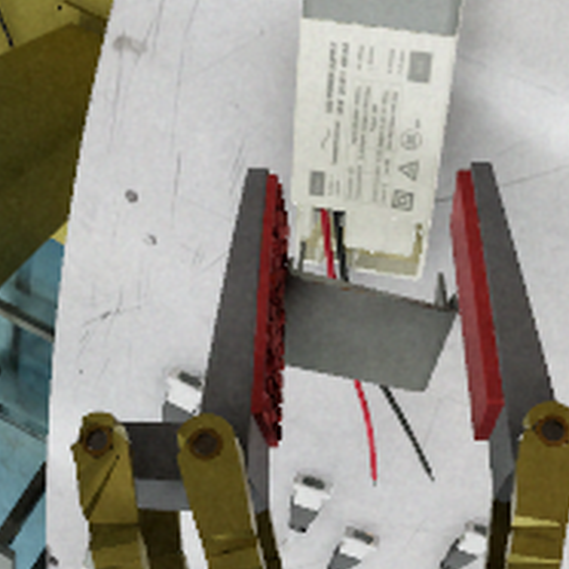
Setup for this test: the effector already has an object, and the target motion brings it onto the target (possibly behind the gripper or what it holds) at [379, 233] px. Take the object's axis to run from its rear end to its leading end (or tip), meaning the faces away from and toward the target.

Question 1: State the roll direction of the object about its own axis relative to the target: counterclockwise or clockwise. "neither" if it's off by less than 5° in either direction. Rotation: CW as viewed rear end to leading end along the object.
clockwise
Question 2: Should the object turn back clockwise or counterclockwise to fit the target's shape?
counterclockwise
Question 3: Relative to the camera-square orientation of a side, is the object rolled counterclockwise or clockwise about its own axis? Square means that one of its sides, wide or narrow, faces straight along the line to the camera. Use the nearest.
clockwise
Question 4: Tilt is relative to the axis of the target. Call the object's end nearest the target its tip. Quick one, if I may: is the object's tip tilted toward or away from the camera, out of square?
Away
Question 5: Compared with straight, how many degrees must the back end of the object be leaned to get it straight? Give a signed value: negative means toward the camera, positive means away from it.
+4°
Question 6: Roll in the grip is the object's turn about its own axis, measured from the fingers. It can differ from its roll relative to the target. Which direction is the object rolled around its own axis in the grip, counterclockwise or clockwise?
clockwise
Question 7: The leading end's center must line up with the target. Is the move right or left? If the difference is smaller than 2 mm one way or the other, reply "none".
none
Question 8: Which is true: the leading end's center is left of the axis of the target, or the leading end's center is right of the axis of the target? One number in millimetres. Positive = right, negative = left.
0.2
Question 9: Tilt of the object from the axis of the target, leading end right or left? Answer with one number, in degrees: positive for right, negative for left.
-9
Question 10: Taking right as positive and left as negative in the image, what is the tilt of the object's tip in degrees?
-9°
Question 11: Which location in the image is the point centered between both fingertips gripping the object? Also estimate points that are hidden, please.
x=369, y=203
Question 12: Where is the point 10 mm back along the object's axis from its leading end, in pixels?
x=362, y=317
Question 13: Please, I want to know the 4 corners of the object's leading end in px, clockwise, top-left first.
x=301, y=240, x=443, y=273, x=417, y=342, x=283, y=313
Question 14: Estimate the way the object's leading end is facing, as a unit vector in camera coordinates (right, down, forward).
[-0.08, -0.45, 0.89]
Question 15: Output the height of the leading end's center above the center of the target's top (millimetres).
30.8 mm
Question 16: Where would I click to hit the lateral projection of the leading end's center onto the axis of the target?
x=361, y=293
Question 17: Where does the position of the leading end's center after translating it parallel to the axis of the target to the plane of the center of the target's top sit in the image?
x=380, y=233
